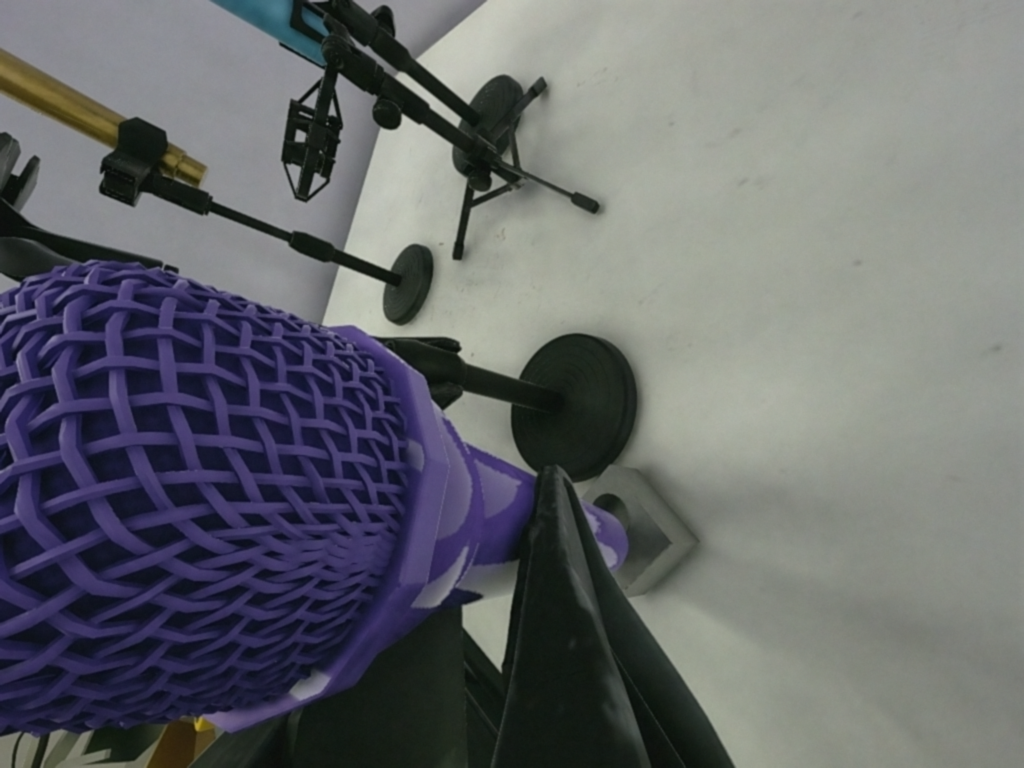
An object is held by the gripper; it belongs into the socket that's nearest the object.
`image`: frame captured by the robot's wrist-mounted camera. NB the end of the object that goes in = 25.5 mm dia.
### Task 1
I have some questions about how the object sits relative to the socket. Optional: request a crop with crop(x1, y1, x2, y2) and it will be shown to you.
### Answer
crop(500, 440, 700, 640)
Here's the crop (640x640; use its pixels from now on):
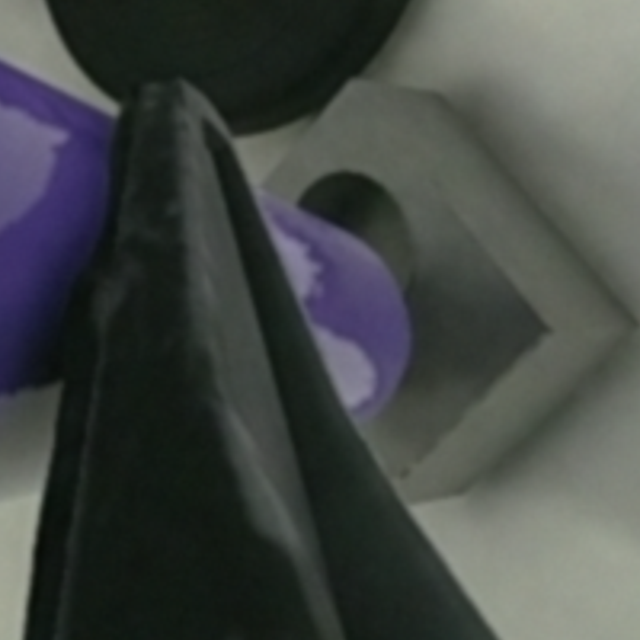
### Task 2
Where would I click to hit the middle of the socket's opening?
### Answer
[347, 247]
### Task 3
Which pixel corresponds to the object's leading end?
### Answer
[335, 330]
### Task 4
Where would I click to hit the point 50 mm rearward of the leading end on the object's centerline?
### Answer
[255, 319]
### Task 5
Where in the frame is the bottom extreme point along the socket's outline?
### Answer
[353, 327]
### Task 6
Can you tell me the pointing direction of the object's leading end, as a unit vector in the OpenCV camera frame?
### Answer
[0.40, 0.35, 0.85]
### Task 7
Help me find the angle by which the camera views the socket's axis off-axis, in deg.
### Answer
35°
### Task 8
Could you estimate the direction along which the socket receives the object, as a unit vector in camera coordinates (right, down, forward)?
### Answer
[0.73, 0.21, 0.65]
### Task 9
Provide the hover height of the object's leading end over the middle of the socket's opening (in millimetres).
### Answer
12.2 mm
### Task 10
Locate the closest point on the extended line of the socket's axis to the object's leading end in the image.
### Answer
[306, 246]
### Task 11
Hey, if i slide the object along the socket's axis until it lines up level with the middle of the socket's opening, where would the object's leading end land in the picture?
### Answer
[376, 328]
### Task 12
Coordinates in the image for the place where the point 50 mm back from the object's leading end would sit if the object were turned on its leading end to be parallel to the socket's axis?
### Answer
[130, 340]
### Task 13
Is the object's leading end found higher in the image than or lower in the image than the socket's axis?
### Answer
lower
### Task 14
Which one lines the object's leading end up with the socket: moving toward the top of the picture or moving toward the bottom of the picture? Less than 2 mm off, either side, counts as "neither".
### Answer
up
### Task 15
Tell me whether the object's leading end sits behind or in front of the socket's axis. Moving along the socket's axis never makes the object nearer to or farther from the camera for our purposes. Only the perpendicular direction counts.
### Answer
in front
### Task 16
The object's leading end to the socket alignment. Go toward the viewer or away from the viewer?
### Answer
away
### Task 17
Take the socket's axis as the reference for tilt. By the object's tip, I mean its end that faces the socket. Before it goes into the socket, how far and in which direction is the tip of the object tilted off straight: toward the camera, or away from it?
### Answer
23° away from the camera
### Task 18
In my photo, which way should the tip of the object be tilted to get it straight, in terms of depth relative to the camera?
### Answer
Toward the camera
